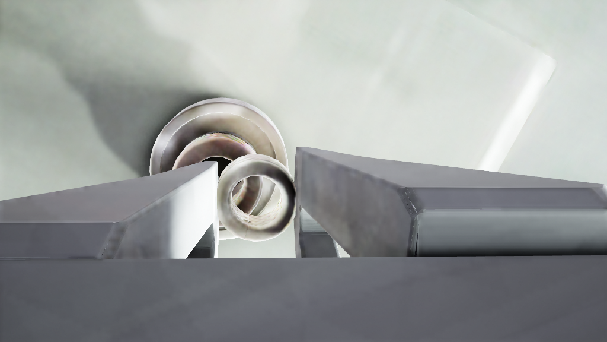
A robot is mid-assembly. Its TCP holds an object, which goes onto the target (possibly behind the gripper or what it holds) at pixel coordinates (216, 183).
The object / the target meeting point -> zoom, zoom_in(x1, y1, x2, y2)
zoom_in(100, 0, 430, 330)
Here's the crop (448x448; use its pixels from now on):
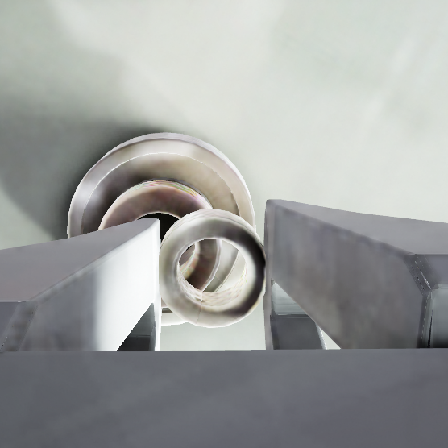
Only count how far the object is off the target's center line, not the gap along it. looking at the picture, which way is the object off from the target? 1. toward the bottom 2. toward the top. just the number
1
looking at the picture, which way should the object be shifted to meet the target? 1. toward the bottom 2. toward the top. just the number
2
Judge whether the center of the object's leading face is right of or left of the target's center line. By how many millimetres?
8.0 mm right
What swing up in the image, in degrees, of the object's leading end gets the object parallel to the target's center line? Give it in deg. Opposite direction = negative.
0
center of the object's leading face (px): (212,260)
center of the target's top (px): (158,248)
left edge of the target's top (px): (94,249)
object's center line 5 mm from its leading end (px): (212,268)
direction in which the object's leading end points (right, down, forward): [-0.08, -0.19, 0.98]
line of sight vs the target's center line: 13°
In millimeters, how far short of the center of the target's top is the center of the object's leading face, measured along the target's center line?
Hard to tell when looking along the axis: about 0 to 13 mm. A side view would settle it.
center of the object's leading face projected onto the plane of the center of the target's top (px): (212,257)
